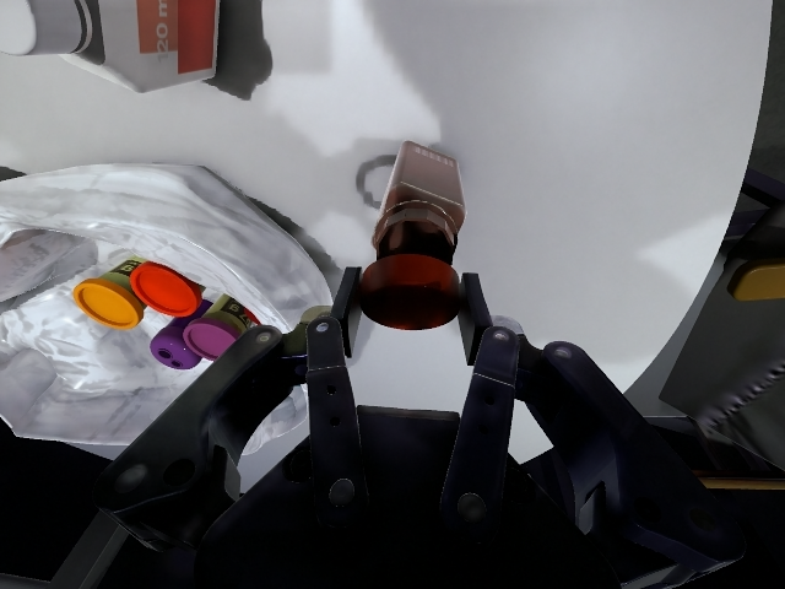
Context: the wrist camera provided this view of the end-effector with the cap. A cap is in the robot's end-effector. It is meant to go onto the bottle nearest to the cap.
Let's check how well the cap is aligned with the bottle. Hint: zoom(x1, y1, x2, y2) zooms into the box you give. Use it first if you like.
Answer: zoom(320, 200, 500, 380)
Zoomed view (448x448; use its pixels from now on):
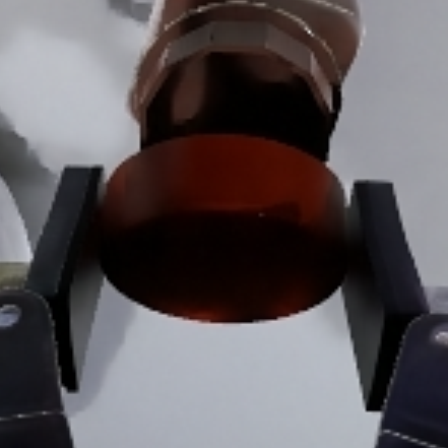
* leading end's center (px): (224, 205)
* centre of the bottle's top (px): (234, 134)
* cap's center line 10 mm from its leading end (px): (222, 253)
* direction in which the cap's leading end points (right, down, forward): [0.07, -0.86, 0.51]
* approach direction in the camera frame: [0.10, -0.62, 0.77]
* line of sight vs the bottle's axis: 32°
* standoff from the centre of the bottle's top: 15.2 mm
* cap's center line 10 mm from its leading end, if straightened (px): (221, 239)
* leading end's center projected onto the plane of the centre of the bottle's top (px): (228, 159)
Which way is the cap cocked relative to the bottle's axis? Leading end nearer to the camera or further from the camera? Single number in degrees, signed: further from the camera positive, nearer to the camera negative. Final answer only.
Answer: -20
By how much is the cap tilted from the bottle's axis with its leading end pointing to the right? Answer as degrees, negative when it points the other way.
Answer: -2
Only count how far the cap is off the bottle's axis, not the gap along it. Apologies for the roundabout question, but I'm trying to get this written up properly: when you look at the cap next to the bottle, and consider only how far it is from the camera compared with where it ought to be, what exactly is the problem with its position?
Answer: It's too far from the camera
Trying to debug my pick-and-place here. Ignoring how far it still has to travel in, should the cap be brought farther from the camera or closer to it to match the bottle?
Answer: Closer
